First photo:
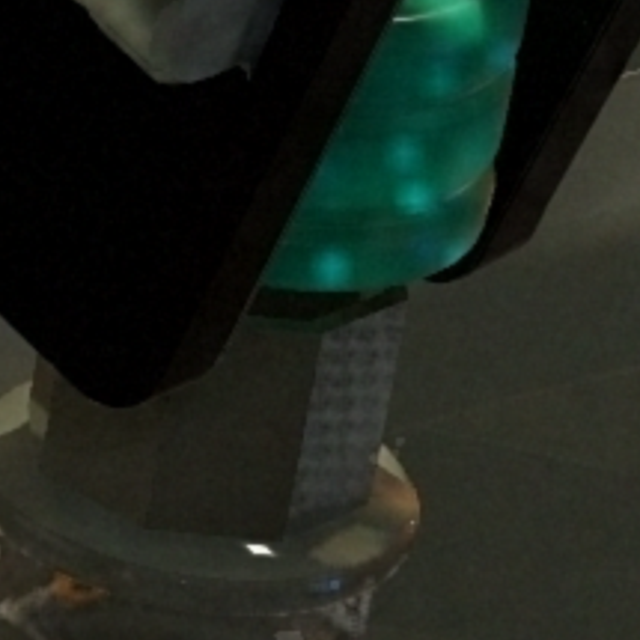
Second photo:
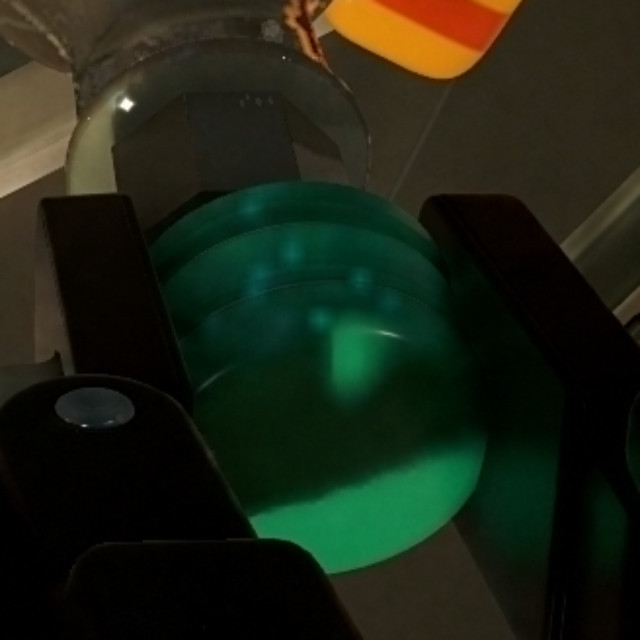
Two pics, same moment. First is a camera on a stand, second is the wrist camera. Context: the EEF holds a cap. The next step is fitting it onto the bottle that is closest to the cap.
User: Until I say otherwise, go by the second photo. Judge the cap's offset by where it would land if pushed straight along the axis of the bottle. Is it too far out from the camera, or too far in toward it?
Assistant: Too far in toward the camera, 1.8 mm.
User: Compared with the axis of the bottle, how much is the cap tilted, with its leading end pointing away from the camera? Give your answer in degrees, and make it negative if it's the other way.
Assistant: 1
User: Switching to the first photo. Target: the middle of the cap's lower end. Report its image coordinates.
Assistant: (260, 186)
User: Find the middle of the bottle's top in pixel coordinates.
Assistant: (235, 249)
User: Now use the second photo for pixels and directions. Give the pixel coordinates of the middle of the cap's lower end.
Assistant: (282, 309)
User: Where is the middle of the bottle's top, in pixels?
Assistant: (240, 286)
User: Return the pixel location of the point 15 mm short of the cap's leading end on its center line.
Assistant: (313, 444)
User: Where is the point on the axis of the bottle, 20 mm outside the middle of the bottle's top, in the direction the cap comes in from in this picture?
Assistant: (277, 464)
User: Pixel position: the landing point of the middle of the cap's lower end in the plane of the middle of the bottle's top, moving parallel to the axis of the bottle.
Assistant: (272, 262)
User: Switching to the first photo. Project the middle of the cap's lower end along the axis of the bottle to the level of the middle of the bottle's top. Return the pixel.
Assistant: (244, 276)
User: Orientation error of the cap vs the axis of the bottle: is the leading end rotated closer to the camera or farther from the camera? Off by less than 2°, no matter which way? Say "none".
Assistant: none
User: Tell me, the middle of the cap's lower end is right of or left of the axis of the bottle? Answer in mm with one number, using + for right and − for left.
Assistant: 0.8
